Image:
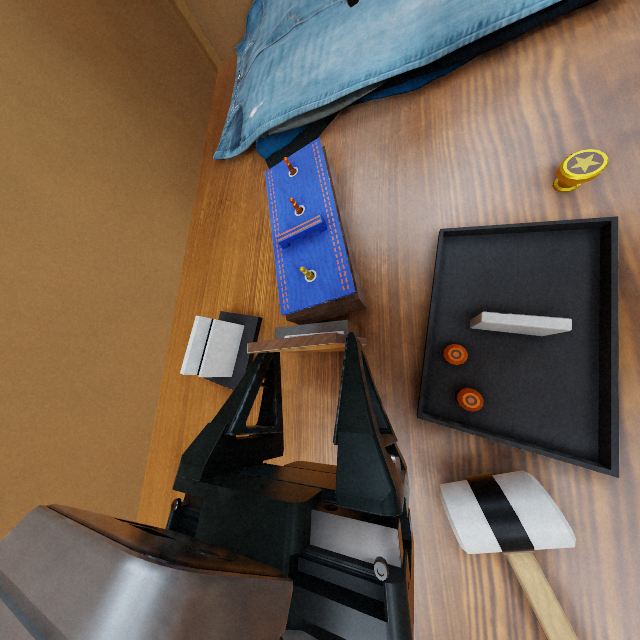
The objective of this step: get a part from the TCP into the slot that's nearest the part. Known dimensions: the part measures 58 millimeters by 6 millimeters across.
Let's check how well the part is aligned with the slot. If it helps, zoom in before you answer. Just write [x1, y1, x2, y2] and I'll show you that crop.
[270, 240, 490, 460]
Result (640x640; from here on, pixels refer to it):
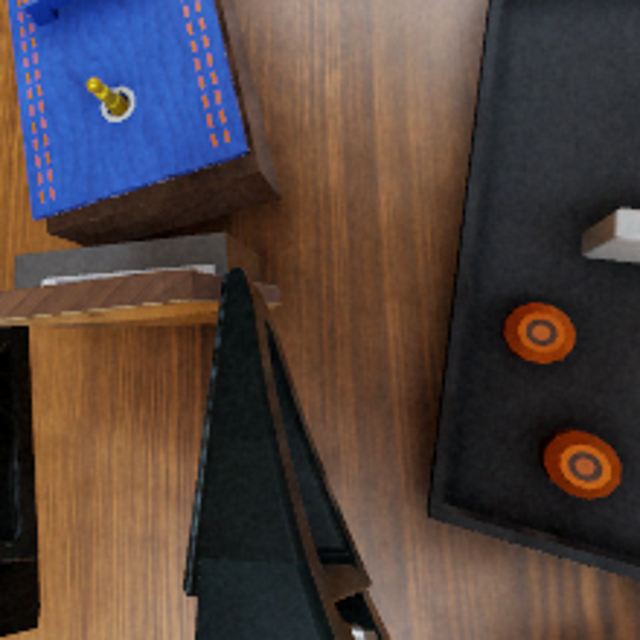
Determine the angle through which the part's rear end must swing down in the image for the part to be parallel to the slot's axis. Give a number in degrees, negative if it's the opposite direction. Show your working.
Leading end at [199, 304]
50 mm back along its center line: [145, 303]
If it were straight, that would be at [141, 290]
The difference has a component of 11.9 px down in the image
At about 3.69 px/mm, that's 11.9 / 3.69 = 3.2 mm
Its rear end leans asin(3.2 / 50) = 4° that way, so its leading end points up in the image
=> -4
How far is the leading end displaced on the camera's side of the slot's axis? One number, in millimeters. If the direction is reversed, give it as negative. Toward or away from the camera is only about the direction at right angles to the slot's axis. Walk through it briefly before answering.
Leading end at [199, 304], slot at [122, 284]
Gap along the axis ≈ 2.3 mm
Pushed straight in, it lands at [201, 305]
Its miss has a component of 81.2 px toward the camera
Scale that way ≈ 2.51 px/mm
Offset = 81.2 / 2.51 = 32.4 mm
=> 32.4
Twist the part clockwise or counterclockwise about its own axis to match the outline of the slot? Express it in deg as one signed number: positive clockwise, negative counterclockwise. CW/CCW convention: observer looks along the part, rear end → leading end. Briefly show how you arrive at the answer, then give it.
Across its leading end, its midline runs from [198, 296] to [200, 313]
Matched to the slot, that would run from [198, 296] to [199, 313]
So it's rolled about 2° counterclockwise
=> 2
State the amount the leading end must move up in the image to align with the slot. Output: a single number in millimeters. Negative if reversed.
0.5
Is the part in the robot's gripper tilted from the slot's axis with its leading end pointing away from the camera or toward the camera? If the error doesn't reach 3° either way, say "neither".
neither
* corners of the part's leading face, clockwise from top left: [130, 303], [273, 288], [275, 306], [131, 320]
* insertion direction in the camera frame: [0.40, 0.19, 0.90]
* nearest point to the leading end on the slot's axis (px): [120, 283]
